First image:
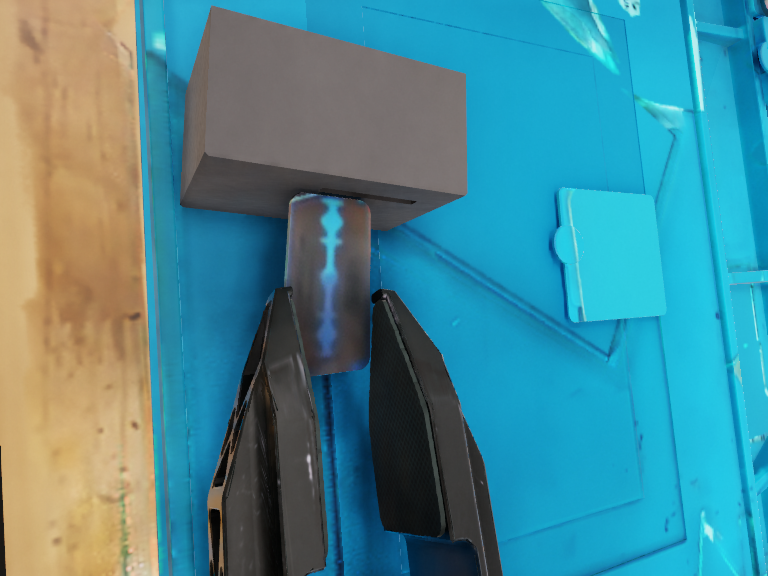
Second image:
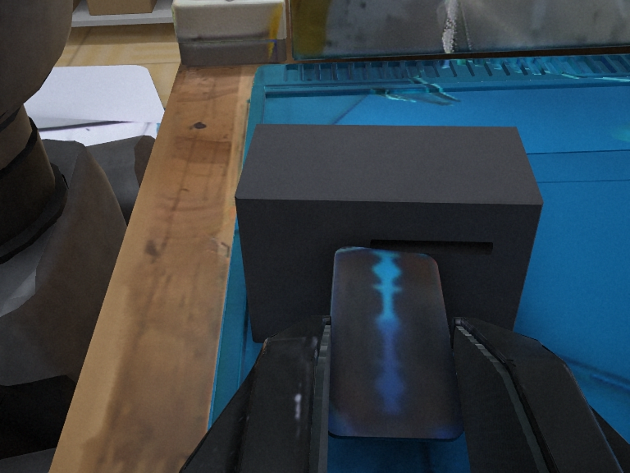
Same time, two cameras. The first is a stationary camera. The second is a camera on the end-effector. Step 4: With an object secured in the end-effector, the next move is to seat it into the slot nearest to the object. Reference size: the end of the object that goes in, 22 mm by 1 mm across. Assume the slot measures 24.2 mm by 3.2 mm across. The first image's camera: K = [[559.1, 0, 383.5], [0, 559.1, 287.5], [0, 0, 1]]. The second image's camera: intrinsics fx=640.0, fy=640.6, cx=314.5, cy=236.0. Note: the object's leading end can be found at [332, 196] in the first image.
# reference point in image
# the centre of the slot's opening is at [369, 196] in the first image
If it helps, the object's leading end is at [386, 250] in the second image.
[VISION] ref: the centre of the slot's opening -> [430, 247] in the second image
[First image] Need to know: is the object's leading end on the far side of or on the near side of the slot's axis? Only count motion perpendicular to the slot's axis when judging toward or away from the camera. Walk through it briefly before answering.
The first image: leading end at [332, 196], slot at [369, 196]
The second image: leading end at [386, 250], slot at [430, 247]
Let g be the gap along the axis, d the offset away from the first image's camera, and s the offset to the right in the first image
s ≈ -8.4 mm
In the first image it looks 0.0 mm out along the axis: 0.96 g + 0.28 d + 0.01 s = 0.0
In the second image it looks -0.2 mm out along the axis: 0.63 g + 0.76 d - 0.17 s = -0.2
Solving: g = 0.9 mm, d = -2.9 mm
So: Near side

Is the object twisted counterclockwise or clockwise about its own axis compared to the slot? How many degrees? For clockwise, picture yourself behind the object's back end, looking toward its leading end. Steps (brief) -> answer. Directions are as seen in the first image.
Across its leading end, its midline runs from [293, 190] to [368, 201]
Matched to the slot, that would run from [290, 191] to [371, 200]
So it's rolled about 8° clockwise
So: Clockwise, 8 deg

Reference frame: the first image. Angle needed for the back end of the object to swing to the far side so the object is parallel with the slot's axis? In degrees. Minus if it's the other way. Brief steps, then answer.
If it were straight, the object would be seen about 74° from end-on
It's seen about 80° from end-on
Its back end leans 80 - 74 = 6° to the far side, so its leading end points to the near side
So: -6

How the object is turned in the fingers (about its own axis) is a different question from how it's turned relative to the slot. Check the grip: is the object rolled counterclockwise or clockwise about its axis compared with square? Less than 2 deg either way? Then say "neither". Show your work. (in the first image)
Across its leading end, its midline runs from [293, 190] to [368, 201]
Square in the fingers, that would run from [291, 190] to [371, 201]
So it's rolled about 7° clockwise
So: Clockwise

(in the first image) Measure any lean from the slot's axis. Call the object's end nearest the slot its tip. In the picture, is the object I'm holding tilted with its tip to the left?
No

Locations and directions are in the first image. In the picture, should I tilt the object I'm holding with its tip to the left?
Yes

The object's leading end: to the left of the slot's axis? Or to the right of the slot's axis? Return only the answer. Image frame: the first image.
Left

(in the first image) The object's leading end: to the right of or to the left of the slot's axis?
Left

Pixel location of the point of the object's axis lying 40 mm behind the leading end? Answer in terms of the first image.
[324, 372]

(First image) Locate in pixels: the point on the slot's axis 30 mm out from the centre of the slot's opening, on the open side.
[367, 325]

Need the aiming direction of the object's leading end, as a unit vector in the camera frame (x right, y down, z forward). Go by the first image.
[0.04, -1.00, 0.01]

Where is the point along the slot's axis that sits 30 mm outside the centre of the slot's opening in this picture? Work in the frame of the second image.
[443, 363]

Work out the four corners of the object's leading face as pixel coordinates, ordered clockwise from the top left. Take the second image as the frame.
[338, 243], [434, 254], [433, 257], [337, 246]

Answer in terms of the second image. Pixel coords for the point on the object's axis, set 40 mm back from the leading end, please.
[391, 436]

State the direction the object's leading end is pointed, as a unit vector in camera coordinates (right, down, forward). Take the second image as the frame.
[0.06, -0.70, 0.71]

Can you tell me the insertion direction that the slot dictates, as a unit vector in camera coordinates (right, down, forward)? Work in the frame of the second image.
[0.07, -0.62, 0.78]

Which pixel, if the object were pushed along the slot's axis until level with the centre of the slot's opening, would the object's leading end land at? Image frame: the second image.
[385, 247]

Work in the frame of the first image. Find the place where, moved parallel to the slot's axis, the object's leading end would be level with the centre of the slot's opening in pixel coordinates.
[332, 191]
